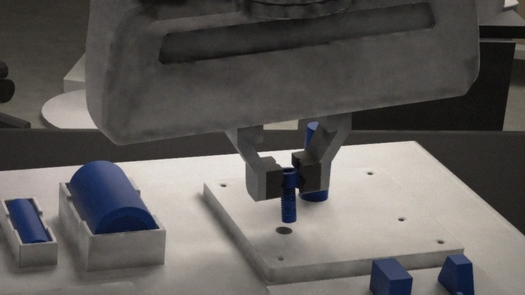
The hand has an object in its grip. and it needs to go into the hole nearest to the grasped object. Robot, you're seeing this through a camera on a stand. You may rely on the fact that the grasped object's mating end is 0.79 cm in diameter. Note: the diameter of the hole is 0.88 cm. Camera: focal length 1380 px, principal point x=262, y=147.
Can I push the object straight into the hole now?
Not yet. Swing the object's top 7° to the right and 5° toward the viewer, pivoting on its lower end. Move the object 2.4 mm to the left and 2.3 mm toward the viewer. Then slide it straight in.
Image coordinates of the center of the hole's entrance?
x=283, y=230
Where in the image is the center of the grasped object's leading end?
x=289, y=220
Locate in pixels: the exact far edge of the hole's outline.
x=284, y=226
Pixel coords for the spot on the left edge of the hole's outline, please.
x=275, y=229
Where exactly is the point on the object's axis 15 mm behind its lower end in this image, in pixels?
x=288, y=193
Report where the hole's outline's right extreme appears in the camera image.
x=292, y=231
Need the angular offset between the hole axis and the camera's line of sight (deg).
64°
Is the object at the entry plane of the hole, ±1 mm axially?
no
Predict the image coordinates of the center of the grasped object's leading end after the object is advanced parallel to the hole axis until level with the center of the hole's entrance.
x=288, y=228
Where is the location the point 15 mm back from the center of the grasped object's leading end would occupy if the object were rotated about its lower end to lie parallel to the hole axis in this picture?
x=291, y=194
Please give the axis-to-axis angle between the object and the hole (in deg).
9°
